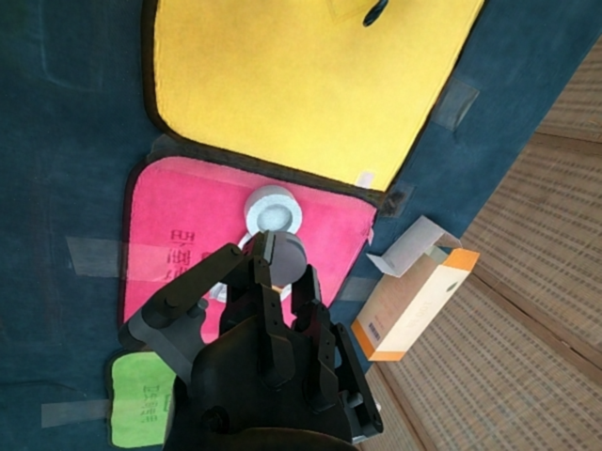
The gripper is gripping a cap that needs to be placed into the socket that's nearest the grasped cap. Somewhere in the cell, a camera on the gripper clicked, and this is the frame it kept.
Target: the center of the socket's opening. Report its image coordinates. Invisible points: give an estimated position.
(275, 220)

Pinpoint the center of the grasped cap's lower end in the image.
(280, 252)

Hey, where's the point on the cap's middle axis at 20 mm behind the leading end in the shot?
(281, 265)

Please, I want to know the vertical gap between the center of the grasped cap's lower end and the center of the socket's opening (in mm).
77.2 mm

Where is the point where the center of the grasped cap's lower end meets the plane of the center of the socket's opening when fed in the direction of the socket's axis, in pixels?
(266, 210)

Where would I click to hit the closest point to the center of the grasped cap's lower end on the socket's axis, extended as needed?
(291, 263)

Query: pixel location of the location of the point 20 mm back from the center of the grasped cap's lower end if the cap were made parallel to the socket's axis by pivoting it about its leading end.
(286, 267)

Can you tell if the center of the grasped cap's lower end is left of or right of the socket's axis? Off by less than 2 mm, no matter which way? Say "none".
left

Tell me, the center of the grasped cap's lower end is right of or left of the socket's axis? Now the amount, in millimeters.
left, 5.3 mm

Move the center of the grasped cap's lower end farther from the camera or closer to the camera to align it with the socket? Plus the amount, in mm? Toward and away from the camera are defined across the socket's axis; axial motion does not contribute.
farther, 15.8 mm

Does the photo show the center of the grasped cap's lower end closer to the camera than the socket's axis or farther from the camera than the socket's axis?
closer

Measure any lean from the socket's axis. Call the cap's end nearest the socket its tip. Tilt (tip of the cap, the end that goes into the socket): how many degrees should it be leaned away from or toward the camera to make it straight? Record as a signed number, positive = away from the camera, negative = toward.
-9°

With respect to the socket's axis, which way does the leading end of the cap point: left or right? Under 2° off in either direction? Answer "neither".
right
